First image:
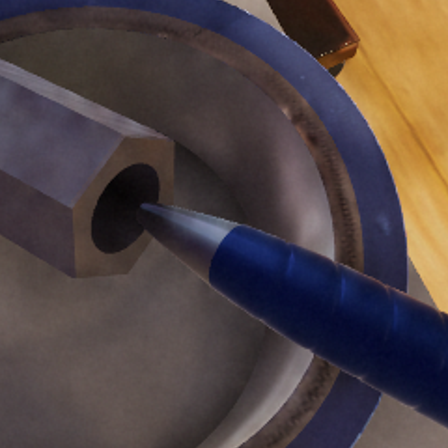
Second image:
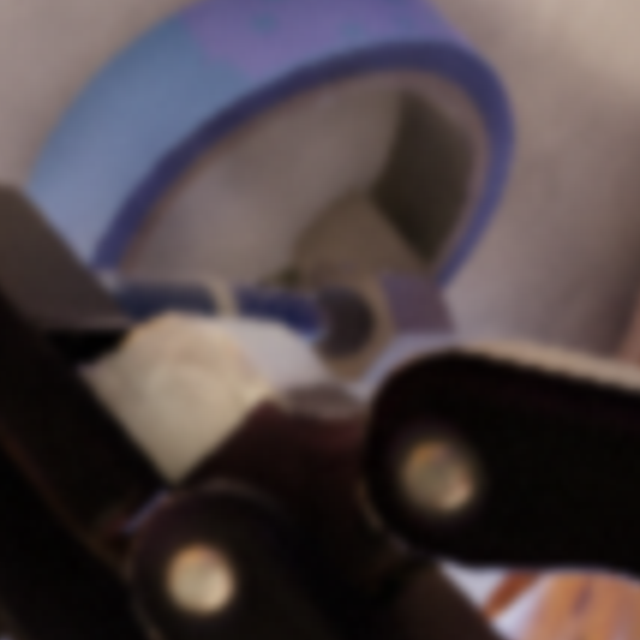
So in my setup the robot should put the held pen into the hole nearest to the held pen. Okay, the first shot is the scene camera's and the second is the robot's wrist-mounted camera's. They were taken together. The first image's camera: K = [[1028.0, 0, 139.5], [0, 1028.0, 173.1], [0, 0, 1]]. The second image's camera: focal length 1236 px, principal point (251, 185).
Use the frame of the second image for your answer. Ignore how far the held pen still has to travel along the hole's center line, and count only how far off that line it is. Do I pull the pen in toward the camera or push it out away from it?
Pull it in toward the camera, 2 mm.
